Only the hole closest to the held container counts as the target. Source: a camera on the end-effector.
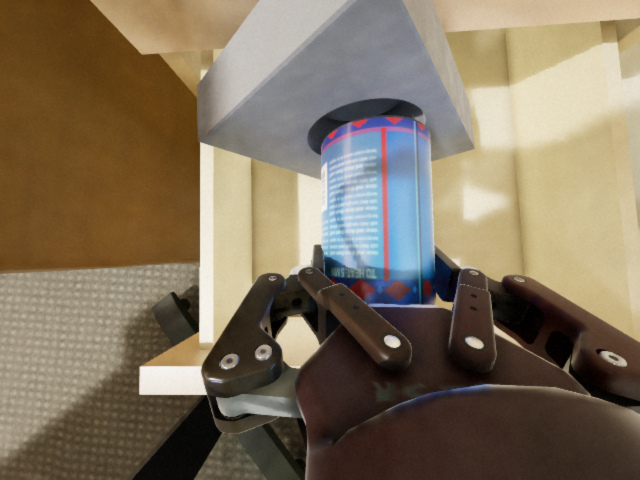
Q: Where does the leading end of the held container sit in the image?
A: (372, 146)
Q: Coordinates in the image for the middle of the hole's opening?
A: (363, 137)
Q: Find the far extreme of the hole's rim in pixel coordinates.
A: (366, 159)
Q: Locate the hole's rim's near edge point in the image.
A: (359, 100)
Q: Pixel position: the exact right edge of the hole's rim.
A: (424, 126)
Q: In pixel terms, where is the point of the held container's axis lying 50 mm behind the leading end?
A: (374, 215)
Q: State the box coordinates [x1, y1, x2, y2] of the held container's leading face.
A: [321, 113, 429, 166]
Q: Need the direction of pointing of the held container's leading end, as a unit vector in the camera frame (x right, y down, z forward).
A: [0.00, -1.00, 0.07]
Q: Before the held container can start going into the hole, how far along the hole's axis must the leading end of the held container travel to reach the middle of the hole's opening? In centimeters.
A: 0.26 cm
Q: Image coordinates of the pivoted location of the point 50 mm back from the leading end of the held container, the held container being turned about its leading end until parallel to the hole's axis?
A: (378, 215)
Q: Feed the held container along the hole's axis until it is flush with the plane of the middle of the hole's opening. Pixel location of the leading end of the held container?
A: (372, 142)
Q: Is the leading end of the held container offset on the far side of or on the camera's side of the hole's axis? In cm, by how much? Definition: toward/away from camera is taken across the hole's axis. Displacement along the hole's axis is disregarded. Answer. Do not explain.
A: Far side, 1.00 cm
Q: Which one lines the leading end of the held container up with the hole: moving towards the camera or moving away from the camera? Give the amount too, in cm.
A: Towards, 1.00 cm
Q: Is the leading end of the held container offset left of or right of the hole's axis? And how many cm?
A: Right, 0.57 cm
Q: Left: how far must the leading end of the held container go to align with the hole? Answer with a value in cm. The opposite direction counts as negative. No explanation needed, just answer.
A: 0.57
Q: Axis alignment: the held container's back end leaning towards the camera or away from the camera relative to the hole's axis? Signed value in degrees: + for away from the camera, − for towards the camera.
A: -1
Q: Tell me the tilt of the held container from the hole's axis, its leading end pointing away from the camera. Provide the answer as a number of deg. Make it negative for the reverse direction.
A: 1
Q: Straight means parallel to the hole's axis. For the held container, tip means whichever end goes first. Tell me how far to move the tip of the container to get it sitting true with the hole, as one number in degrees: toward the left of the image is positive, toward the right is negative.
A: 3°
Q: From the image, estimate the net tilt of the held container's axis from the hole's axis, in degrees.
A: 3 deg
